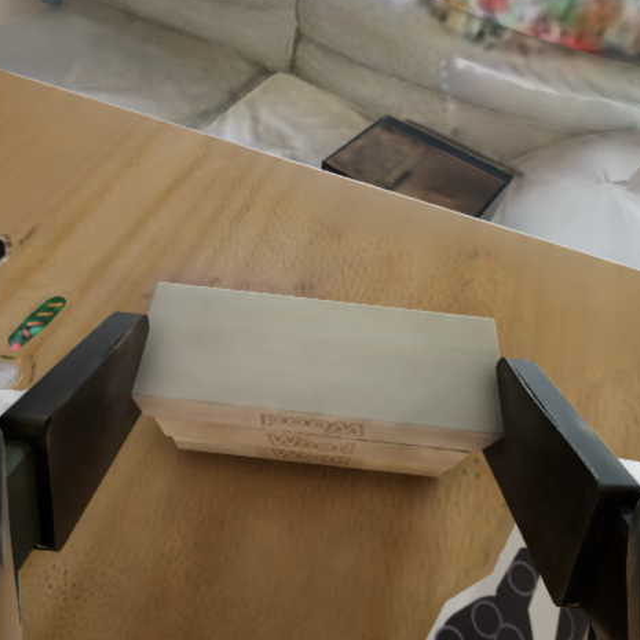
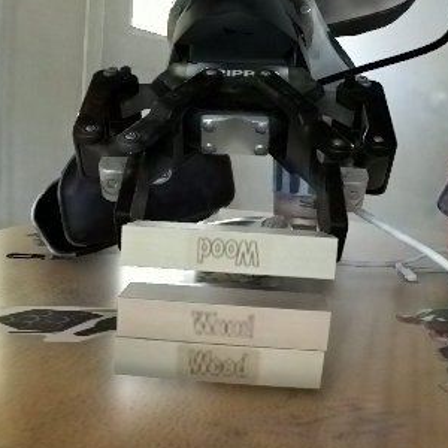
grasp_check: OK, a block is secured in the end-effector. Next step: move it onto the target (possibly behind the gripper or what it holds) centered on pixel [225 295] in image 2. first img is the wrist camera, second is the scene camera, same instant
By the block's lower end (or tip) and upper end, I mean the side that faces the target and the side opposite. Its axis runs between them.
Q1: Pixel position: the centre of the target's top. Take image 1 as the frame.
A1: (316, 385)
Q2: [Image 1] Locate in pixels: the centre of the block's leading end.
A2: (317, 378)
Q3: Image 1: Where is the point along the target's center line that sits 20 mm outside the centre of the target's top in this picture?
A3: (323, 349)
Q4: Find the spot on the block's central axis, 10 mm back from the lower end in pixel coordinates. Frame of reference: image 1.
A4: (320, 361)
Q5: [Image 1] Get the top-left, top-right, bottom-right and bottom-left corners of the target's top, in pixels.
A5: (179, 325), (462, 358), (471, 454), (151, 417)
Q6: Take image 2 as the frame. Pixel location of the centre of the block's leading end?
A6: (228, 267)
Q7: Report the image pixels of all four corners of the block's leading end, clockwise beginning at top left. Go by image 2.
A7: (120, 266), (133, 256), (324, 268), (335, 279)
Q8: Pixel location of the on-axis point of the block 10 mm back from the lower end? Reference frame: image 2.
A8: (229, 240)
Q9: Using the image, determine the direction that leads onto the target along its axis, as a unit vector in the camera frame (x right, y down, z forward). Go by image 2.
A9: [-0.04, 0.97, 0.23]
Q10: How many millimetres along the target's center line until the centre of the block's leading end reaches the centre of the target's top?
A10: 10 mm
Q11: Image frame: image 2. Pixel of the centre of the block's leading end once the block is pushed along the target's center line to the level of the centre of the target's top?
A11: (226, 294)
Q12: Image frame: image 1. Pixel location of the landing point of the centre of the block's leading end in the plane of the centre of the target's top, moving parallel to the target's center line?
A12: (314, 394)
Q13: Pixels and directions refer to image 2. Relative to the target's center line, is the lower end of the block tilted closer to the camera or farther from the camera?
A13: Closer
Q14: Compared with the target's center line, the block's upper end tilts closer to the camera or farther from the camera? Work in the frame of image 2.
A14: Farther
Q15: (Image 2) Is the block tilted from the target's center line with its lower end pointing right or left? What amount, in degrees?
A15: 0°
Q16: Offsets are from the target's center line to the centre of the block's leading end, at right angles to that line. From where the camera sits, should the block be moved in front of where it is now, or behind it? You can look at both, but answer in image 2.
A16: in front
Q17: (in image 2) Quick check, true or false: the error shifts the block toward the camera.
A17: False
